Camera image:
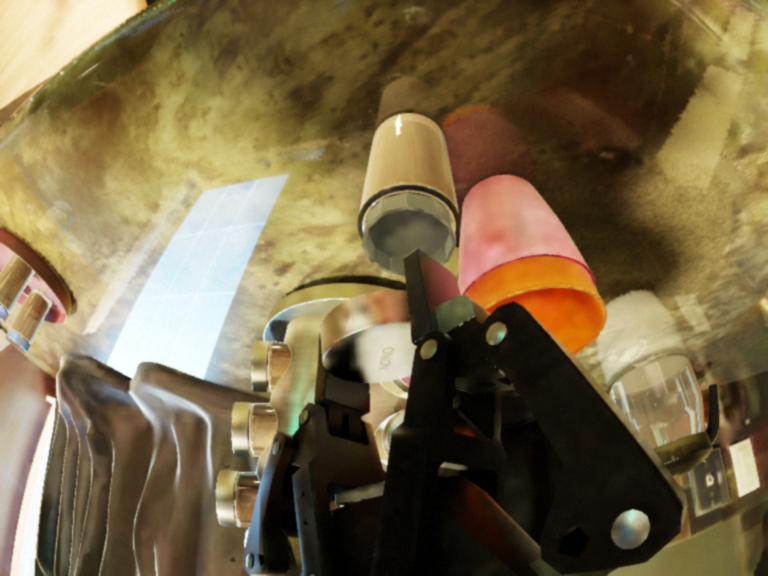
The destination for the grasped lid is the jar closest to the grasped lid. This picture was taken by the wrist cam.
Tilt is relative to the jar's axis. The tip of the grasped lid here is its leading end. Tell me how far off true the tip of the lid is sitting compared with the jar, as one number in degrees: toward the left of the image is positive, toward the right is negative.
12°
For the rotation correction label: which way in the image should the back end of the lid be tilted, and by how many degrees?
Left, 12°
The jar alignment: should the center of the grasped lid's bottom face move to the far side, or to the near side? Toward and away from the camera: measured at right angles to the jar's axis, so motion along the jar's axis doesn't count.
near side
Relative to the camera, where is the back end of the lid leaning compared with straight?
Away from the camera
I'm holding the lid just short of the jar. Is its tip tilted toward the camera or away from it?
Toward the camera.
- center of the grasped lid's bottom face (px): (380, 327)
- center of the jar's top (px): (408, 244)
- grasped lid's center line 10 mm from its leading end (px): (384, 351)
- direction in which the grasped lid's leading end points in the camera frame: [-0.16, -0.77, 0.62]
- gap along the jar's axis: 32.0 mm
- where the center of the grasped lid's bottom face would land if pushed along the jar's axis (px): (385, 263)
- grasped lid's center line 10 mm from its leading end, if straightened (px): (378, 351)
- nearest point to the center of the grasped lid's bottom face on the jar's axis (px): (408, 309)
